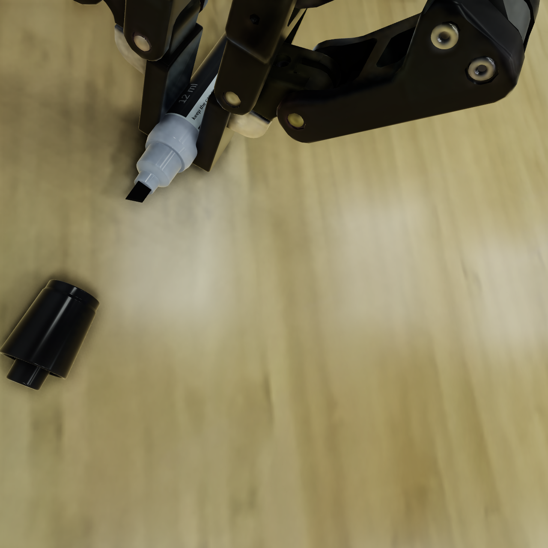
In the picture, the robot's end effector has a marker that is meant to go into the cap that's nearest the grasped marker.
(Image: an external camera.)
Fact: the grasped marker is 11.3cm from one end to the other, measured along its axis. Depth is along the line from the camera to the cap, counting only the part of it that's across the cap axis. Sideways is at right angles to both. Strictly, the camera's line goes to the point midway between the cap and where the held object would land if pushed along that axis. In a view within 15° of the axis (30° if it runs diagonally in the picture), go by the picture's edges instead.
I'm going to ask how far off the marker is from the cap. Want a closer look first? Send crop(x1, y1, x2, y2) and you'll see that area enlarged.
crop(0, 120, 240, 360)
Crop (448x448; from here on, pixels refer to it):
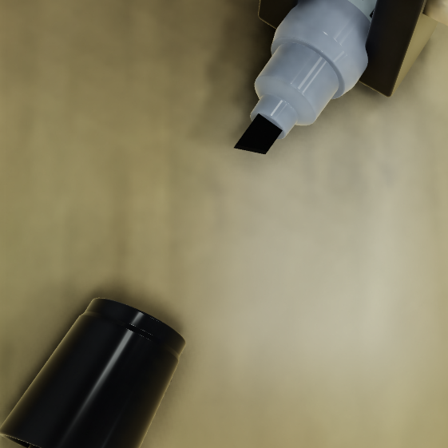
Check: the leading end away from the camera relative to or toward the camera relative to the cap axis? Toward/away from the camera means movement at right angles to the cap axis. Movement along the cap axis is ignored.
toward
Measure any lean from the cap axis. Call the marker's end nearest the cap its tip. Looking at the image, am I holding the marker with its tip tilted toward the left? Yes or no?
Yes
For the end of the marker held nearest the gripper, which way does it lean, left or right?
right
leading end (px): (242, 151)
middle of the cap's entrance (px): (140, 321)
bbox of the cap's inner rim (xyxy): [99, 300, 179, 341]
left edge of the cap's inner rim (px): (99, 302)
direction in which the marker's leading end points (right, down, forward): [-0.39, 0.81, -0.44]
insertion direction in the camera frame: [-0.33, 0.86, -0.40]
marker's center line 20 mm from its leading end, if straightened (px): (293, 62)
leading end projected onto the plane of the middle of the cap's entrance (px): (145, 320)
